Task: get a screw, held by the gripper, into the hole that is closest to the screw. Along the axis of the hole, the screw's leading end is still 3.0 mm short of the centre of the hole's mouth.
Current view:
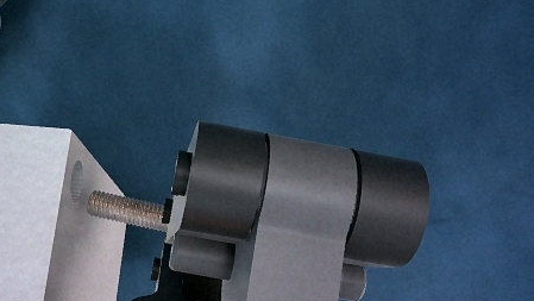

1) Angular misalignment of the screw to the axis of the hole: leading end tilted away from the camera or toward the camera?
Toward
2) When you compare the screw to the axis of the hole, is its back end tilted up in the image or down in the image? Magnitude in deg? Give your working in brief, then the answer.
Leading end at [89, 202]
20 mm back along its center line: [156, 216]
If it were straight, that would be at [157, 208]
The difference has a component of 8.5 px down in the image
At about 3.44 px/mm, that's 8.5 / 3.44 = 2.5 mm
Its back end leans asin(2.5 / 20) = 7° that way, so its leading end points up in the image
Answer: Down, 7 degrees
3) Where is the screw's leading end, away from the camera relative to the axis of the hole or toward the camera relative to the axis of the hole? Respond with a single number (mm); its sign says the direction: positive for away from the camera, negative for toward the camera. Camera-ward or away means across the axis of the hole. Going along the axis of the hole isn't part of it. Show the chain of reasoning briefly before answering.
Leading end at [89, 202], hole at [77, 181]
Gap along the axis ≈ 3.0 mm
Pushed straight in, it lands at [80, 201]
Its miss has a component of 5.0 px away from the camera
Scale that way ≈ 0.96 px/mm
Offset = 5.0 / 0.96 = 5.2 mm
Answer: +5.2
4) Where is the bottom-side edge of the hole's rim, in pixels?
[74, 202]
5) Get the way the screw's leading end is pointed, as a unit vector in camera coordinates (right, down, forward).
[-0.98, -0.21, 0.02]
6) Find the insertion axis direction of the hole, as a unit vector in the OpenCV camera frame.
[-0.99, -0.08, 0.09]
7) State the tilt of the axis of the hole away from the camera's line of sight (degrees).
74 degrees
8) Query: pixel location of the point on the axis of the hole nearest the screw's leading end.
[87, 182]
